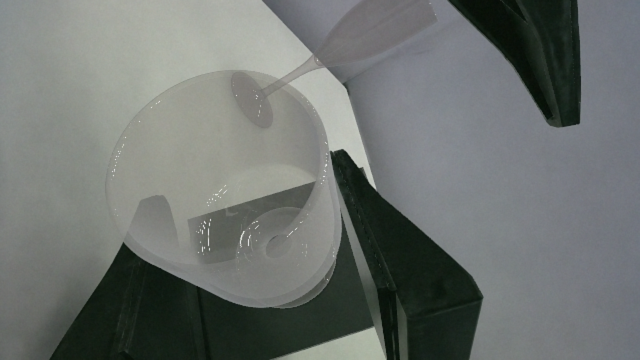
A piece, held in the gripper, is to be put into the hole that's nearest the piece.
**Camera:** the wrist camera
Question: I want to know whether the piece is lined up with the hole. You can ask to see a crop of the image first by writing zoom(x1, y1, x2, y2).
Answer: zoom(110, 60, 410, 360)
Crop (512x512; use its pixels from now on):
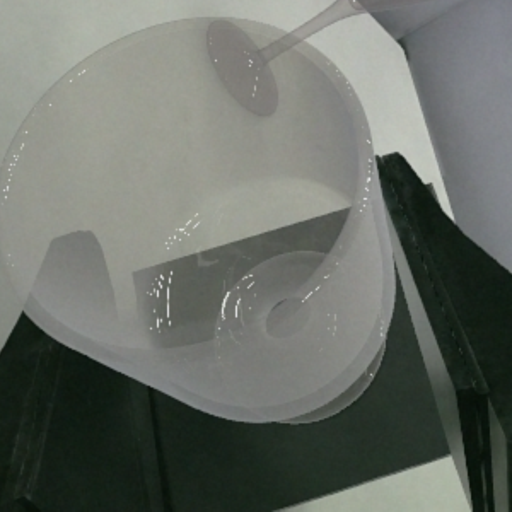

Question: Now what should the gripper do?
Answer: Swing the piece's back end 3° right and 3° down in the image, pivoting on its leading end. Move the piece 2.0 mm left and 3.0 mm up in the image. Then slide it straight in.
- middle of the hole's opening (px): [302, 336]
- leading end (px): [300, 334]
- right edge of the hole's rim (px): [384, 335]
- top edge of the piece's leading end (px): [304, 254]
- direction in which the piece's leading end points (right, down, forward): [0.11, 0.43, 0.90]
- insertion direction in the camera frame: [0.06, 0.39, 0.92]
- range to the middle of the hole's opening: 24.3 cm

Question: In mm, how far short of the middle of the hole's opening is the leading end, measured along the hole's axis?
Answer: Can't tell exactly when looking along the axis: probably 0 to 25 mm. A side view would settle it.
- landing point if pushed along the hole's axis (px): [307, 344]
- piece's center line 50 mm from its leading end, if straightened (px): [274, 294]
